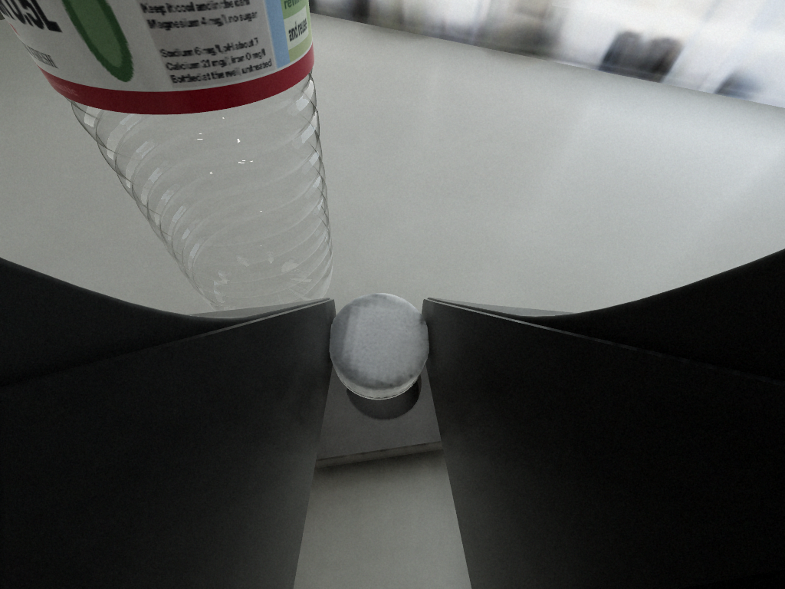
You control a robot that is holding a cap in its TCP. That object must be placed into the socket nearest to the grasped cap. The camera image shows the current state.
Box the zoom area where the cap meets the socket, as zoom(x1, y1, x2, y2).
zoom(280, 230, 520, 470)
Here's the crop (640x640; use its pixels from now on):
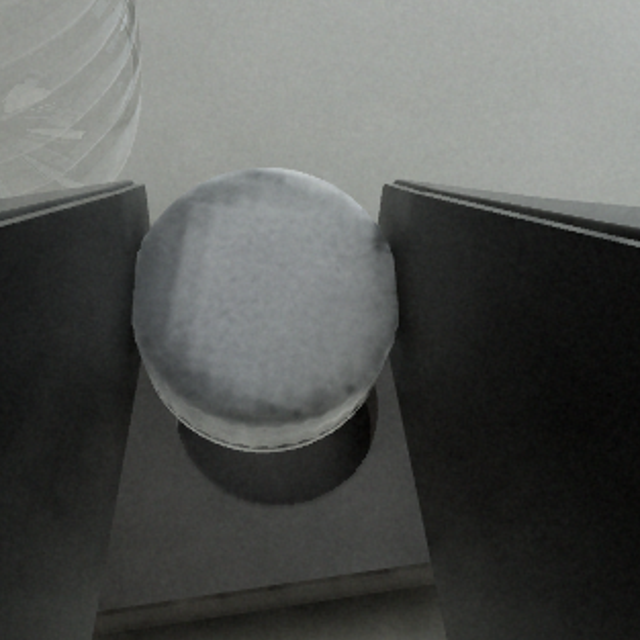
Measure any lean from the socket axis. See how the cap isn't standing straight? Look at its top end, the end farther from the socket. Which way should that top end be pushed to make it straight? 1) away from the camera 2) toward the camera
1
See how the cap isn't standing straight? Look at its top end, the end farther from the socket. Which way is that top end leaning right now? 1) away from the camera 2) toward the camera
2
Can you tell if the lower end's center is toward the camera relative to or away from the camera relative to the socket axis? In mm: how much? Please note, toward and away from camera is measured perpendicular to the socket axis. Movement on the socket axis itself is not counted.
toward, 3.9 mm
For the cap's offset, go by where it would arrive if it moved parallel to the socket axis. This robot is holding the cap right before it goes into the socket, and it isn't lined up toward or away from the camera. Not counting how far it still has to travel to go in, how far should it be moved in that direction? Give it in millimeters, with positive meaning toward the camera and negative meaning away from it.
-3.9 mm
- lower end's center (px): (264, 325)
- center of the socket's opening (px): (277, 401)
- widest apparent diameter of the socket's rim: 202 px
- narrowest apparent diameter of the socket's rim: 193 px
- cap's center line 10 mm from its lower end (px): (265, 298)
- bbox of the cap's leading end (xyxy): [140, 213, 385, 451]
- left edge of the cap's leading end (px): (141, 315)
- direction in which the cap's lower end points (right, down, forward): [-0.05, 0.44, 0.90]
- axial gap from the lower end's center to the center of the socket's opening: 31.7 mm
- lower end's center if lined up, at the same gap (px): (287, 297)
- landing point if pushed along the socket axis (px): (258, 426)
